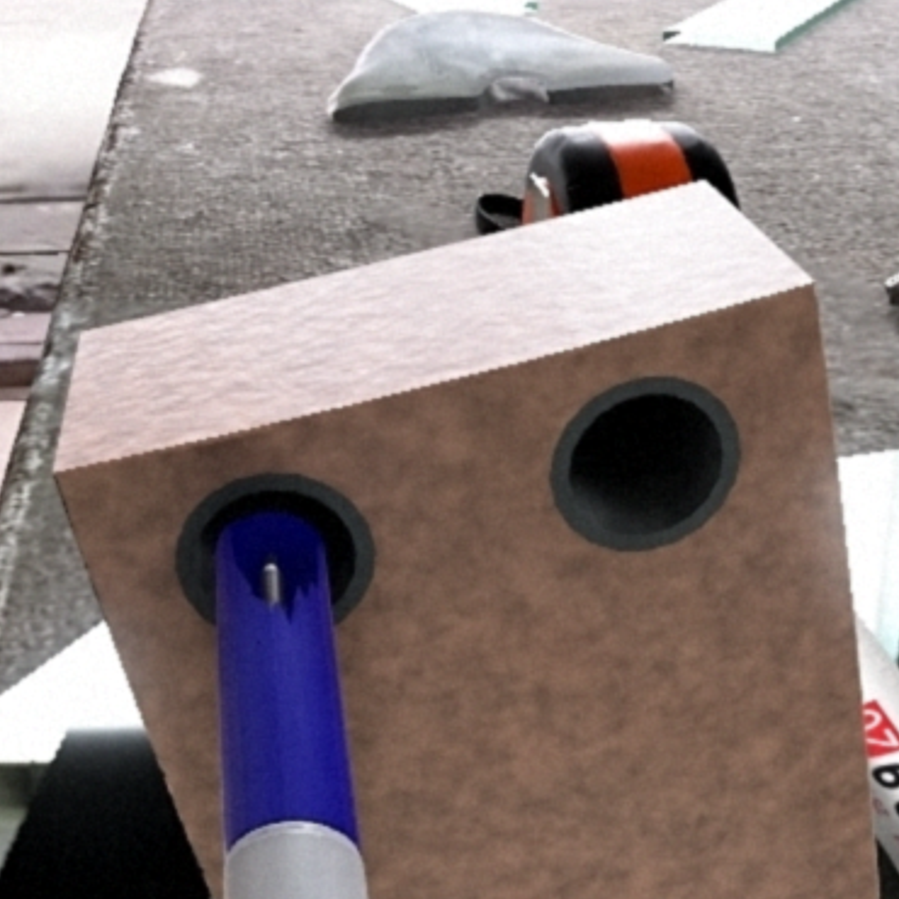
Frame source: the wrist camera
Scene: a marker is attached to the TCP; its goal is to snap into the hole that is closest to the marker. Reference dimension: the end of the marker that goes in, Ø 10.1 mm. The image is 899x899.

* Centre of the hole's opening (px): [275, 560]
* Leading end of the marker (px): [269, 551]
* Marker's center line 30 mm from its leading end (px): [286, 783]
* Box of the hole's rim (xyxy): [194, 490, 356, 627]
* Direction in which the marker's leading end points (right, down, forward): [-0.14, -0.34, 0.93]
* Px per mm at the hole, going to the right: 10.5
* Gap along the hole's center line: 0.0022 m
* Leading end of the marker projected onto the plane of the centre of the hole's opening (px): [268, 540]

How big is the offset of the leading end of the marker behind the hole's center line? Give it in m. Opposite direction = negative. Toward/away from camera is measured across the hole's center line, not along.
-0.0023

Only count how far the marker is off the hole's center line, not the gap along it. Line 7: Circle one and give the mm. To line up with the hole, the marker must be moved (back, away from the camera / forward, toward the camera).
Back, away from the camera, 2.3 mm

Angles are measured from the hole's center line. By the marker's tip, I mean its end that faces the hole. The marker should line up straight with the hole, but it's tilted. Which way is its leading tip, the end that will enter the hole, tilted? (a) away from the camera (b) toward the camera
b
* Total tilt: 8°
